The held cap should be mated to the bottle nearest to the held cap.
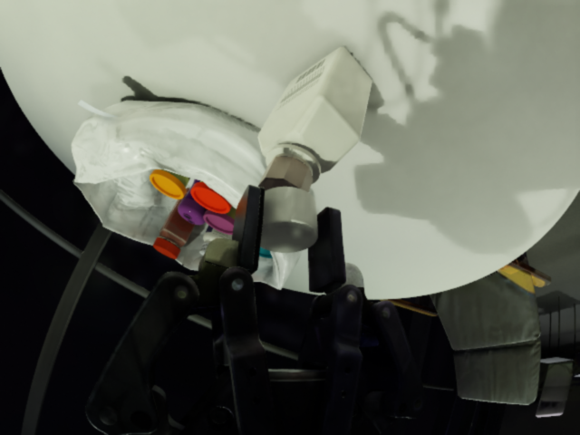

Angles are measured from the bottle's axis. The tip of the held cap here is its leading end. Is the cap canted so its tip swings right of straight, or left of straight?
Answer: Left

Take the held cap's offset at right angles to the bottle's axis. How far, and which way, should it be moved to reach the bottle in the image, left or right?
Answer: 4.2 mm left

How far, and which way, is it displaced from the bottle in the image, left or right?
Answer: 4.2 mm right

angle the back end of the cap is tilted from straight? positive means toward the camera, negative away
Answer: +9°

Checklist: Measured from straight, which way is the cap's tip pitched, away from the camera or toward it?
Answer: The tip is pitched 9° away from the camera.
